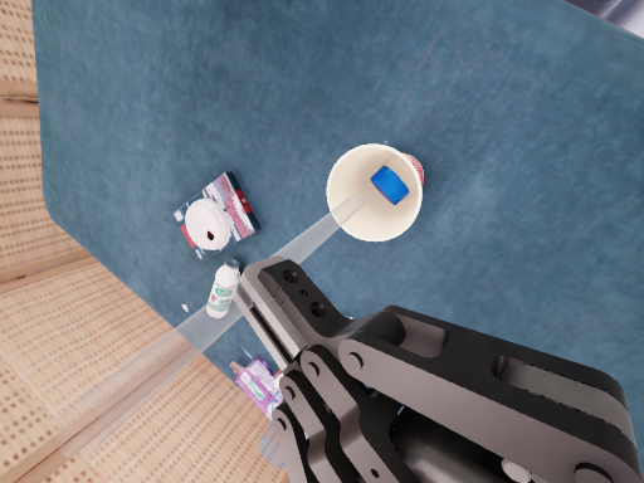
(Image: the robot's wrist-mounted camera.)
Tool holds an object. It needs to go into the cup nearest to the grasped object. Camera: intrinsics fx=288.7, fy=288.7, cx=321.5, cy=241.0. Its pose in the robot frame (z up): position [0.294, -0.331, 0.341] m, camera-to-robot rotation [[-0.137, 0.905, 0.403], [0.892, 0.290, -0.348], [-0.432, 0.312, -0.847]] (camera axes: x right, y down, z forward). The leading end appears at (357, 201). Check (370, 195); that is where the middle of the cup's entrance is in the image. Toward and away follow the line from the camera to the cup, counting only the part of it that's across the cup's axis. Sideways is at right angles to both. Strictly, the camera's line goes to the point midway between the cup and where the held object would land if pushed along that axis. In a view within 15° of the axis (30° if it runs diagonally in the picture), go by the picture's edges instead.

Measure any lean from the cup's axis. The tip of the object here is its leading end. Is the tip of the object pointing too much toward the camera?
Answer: Yes

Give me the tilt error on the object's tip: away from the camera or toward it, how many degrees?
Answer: Toward the camera, 4°

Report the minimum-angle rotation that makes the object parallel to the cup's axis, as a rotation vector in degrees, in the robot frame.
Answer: [0, -6, 0]

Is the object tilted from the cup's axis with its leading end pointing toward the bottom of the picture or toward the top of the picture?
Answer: up

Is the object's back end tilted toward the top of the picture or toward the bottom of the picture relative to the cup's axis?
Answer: down

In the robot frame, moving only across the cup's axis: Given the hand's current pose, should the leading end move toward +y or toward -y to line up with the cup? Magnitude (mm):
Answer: +y, 1.5 mm

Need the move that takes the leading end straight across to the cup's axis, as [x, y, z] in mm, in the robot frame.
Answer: [0.8, 1.5, 0.0]

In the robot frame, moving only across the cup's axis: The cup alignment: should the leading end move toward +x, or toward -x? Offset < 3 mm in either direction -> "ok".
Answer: ok
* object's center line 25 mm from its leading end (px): (343, 212)
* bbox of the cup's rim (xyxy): [328, 147, 418, 239]
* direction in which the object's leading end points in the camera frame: [0.45, -0.40, 0.80]

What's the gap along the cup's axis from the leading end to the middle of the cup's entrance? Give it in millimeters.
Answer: Can't tell exactly at this size: probably 10 to 35 mm. A closer look would help.
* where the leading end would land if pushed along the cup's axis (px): (369, 194)
